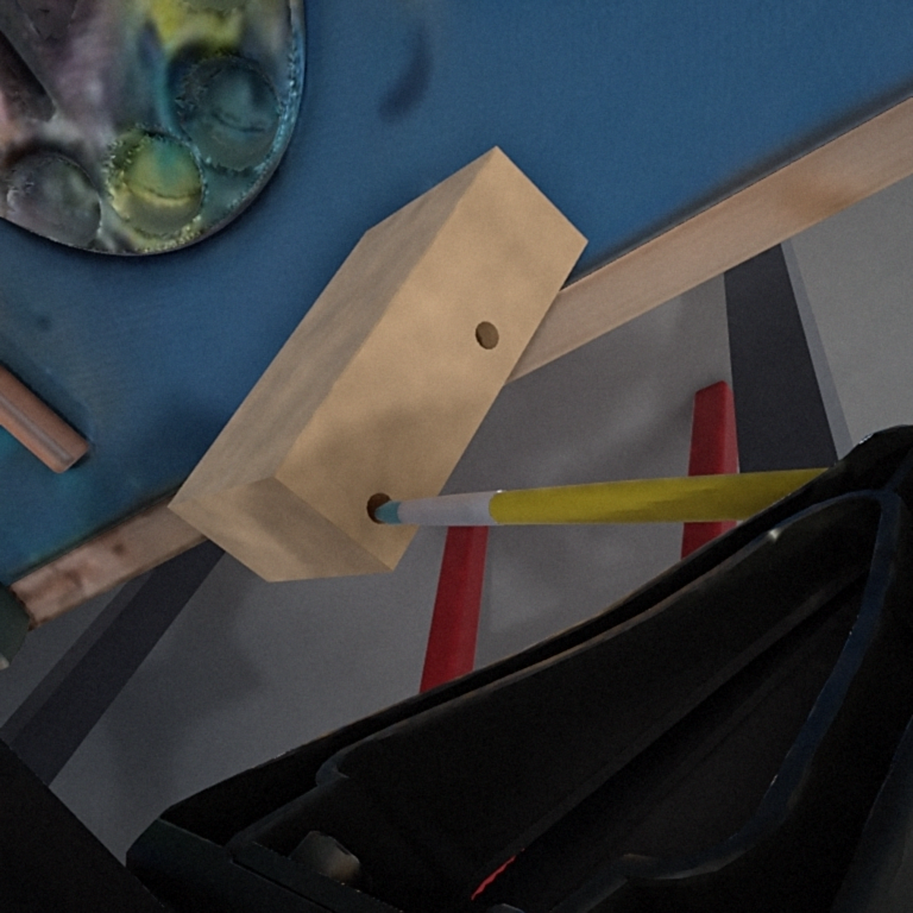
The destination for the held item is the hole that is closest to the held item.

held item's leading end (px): (378, 513)
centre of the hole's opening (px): (380, 508)
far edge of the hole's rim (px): (394, 505)
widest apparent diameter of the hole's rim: 32 px
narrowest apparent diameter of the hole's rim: 27 px
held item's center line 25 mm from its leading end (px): (443, 510)
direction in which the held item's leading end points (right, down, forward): [-0.50, 0.07, 0.86]
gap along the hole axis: 3 mm
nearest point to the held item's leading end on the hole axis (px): (388, 507)

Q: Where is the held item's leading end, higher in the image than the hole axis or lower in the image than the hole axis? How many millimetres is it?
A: 1 mm lower

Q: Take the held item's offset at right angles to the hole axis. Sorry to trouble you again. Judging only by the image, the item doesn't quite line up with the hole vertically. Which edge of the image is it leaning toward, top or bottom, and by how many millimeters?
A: Bottom, 1 mm

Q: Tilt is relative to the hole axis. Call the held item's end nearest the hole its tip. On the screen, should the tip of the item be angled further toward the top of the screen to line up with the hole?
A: No

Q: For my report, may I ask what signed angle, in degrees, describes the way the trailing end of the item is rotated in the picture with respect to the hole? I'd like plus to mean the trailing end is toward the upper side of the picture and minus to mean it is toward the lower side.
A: -3°

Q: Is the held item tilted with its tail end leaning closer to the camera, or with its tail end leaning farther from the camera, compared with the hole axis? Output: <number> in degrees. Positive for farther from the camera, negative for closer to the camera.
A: -3

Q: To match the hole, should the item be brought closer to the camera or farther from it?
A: Farther

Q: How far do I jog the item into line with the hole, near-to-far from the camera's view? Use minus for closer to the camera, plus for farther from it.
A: +2 mm
